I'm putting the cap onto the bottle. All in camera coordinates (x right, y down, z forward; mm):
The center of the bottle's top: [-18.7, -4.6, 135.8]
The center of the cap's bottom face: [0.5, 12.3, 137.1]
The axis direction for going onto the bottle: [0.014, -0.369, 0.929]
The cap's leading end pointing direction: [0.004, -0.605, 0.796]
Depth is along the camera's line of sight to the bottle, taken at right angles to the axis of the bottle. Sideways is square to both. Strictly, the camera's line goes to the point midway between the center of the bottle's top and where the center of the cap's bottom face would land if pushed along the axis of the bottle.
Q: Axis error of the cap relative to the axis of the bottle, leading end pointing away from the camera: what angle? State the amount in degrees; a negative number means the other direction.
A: -15
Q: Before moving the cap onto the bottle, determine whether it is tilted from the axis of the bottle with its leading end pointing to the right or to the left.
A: Left
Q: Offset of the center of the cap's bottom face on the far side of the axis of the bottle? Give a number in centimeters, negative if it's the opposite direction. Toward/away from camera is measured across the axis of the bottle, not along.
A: 1.20
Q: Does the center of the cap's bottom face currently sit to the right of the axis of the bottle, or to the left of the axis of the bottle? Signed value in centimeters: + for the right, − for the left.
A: 2.21
